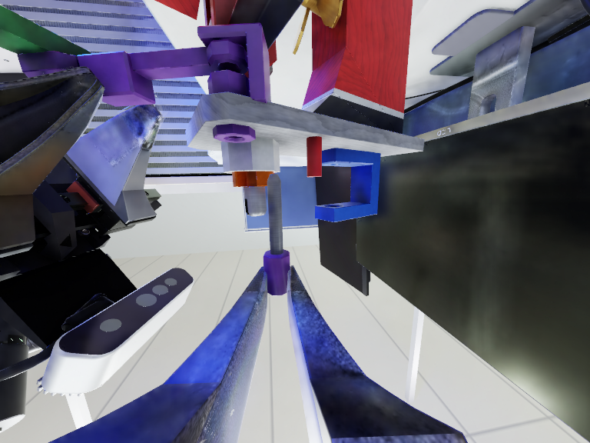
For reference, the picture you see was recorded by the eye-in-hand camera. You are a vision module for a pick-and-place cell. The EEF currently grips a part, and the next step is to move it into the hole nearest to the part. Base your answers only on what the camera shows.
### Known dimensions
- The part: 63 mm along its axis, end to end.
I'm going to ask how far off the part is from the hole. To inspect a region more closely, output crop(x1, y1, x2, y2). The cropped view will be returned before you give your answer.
crop(210, 80, 350, 220)
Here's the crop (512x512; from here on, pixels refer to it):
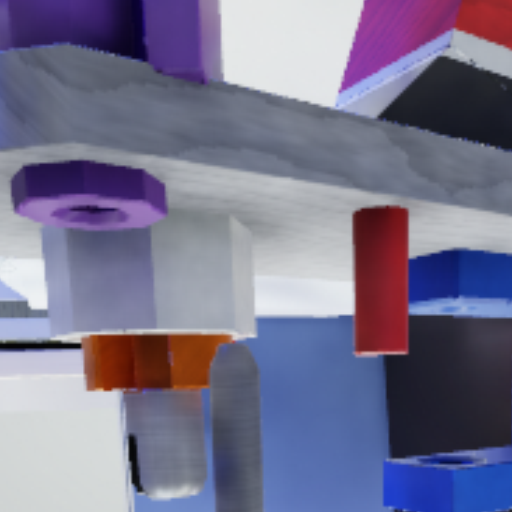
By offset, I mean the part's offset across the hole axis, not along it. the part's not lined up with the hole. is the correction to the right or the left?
to the left
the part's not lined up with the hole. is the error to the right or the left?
to the right
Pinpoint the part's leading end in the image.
(233, 343)
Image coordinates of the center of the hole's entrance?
(92, 215)
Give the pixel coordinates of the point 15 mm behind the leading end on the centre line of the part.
(237, 453)
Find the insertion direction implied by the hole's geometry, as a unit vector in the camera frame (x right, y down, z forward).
[-0.03, -0.98, -0.20]
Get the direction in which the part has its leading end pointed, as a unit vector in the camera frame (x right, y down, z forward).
[-0.02, -0.98, -0.19]
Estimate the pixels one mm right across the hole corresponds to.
7.9
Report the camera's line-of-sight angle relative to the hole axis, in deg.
78
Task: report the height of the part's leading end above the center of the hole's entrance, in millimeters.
17
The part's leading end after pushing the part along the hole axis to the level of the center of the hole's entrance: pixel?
(227, 212)
